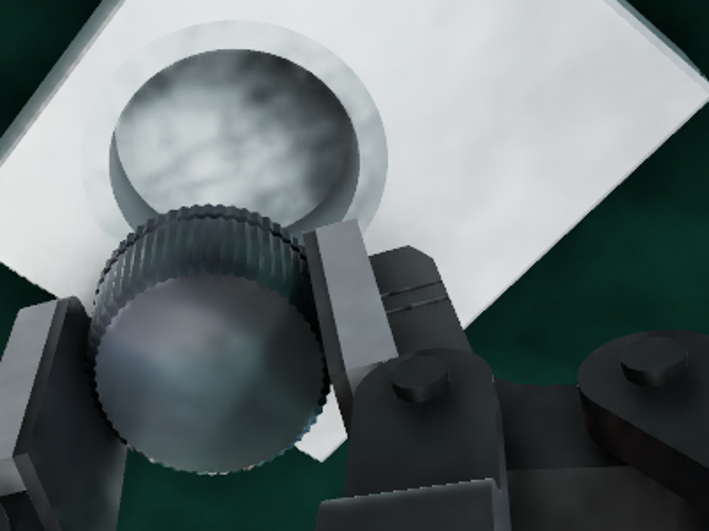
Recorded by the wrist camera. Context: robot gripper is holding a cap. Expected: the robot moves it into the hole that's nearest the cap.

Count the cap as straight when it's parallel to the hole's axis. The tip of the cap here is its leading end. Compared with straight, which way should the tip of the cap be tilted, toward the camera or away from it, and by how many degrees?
Toward the camera, 7°
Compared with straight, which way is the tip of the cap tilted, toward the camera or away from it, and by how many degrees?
Away from the camera, 7°
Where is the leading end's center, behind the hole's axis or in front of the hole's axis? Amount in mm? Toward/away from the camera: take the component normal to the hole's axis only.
behind, 18.7 mm
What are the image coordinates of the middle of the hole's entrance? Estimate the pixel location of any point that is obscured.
(234, 169)
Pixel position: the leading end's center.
(210, 312)
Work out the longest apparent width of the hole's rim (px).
251 px
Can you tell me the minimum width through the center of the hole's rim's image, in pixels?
226 px
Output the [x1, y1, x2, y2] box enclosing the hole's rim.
[108, 49, 359, 276]
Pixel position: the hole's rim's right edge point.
(359, 170)
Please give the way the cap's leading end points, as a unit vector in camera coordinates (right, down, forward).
[0.00, -0.44, 0.90]
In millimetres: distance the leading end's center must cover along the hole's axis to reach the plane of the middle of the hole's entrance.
3.5 mm
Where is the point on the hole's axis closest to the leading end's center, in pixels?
(234, 181)
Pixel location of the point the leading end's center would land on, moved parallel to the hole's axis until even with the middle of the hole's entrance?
(211, 297)
